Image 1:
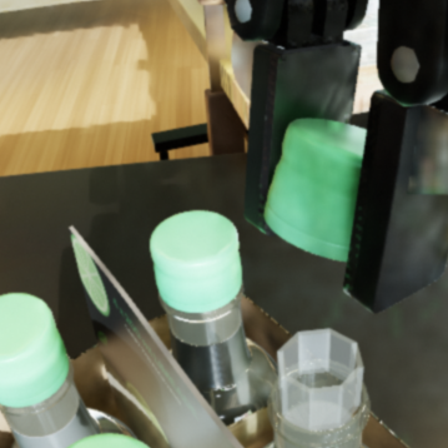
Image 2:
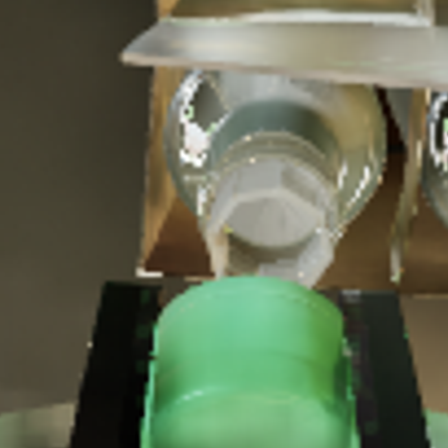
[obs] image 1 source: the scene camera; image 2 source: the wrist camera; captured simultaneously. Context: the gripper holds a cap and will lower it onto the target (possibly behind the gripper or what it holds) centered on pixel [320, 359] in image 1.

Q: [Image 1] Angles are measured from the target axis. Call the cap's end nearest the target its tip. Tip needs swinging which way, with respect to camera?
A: Away from the camera.

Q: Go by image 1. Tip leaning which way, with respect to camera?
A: Toward the camera.

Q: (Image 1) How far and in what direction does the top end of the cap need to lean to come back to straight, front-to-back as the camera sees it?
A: 16° toward the camera

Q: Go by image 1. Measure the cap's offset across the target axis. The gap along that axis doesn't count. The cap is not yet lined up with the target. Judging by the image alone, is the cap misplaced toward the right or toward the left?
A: Toward the right

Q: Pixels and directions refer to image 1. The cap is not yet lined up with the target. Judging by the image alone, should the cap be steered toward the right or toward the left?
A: Toward the left

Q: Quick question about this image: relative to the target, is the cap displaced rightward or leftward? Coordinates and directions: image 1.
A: It's displaced rightward.

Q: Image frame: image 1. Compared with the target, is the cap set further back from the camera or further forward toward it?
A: Further forward

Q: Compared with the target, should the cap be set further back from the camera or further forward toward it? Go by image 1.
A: Further back

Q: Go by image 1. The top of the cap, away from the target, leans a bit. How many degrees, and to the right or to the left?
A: 15° to the right
